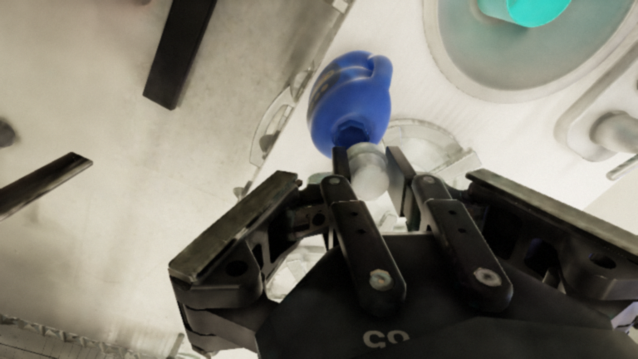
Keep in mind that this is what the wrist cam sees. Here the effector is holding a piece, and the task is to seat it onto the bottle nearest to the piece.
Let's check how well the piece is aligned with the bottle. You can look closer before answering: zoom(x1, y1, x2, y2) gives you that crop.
zoom(290, 80, 420, 210)
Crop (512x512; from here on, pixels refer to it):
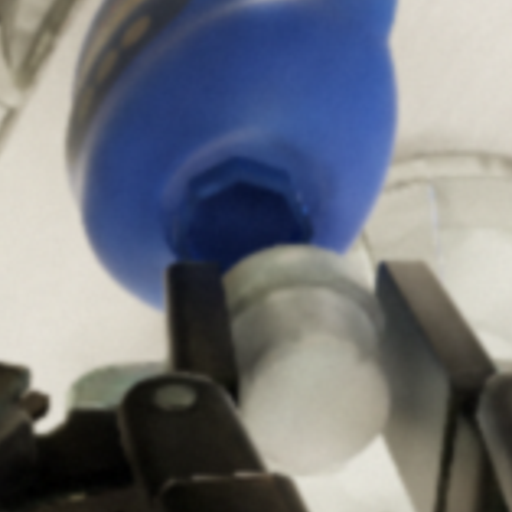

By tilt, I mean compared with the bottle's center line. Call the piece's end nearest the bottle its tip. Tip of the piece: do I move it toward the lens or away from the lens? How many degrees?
Away from the lens, 3°

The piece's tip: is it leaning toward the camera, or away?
toward

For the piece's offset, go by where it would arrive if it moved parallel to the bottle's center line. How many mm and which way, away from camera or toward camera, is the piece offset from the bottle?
12 mm away from the camera.

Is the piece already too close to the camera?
No

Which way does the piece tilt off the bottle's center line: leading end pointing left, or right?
Left

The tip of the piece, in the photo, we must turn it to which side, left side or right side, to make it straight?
right

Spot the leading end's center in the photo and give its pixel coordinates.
(289, 321)

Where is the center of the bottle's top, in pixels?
(243, 238)

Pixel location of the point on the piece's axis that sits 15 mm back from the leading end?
(305, 375)

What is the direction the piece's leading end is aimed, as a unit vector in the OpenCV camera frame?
[-0.02, -0.52, 0.85]

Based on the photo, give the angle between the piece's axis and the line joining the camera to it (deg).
30°

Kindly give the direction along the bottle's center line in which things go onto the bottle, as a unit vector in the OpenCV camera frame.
[0.03, -0.48, 0.88]

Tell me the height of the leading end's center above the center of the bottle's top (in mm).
5 mm

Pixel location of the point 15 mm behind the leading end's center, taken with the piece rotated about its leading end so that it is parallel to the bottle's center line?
(300, 371)

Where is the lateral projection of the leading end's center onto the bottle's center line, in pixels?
(245, 250)

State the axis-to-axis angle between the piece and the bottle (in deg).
4°
